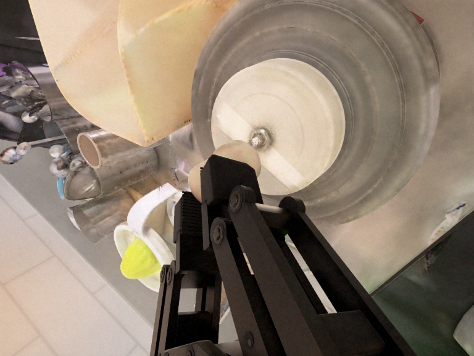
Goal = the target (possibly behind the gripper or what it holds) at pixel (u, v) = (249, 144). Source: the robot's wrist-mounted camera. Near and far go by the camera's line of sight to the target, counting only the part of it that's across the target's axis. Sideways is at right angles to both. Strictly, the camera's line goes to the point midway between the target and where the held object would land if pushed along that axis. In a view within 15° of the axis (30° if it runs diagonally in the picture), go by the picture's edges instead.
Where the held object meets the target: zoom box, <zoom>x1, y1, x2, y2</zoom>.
<zoom>220, 90, 330, 200</zoom>
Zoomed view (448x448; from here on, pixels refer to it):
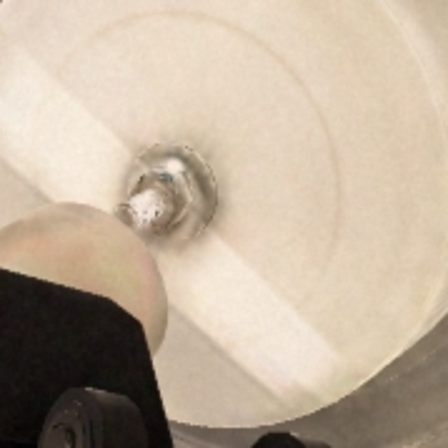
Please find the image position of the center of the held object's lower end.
(82, 294)
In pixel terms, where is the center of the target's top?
(122, 220)
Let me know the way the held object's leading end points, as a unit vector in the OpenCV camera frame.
[0.50, -0.41, 0.76]
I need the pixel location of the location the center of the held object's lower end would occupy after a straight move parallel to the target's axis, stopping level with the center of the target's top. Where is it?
(191, 222)
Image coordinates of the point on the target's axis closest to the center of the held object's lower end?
(5, 288)
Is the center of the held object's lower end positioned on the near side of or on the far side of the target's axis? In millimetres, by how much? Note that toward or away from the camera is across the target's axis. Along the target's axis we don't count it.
9.7 mm to the near side
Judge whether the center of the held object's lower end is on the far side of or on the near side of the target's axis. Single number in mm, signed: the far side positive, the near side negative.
-9.7
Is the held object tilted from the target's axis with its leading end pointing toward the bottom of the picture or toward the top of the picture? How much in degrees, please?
2 degrees up
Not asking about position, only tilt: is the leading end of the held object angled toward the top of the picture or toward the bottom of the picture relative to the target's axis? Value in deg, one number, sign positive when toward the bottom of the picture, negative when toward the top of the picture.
-2
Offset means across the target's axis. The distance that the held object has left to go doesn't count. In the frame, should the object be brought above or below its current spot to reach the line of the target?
Above
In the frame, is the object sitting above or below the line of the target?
Below
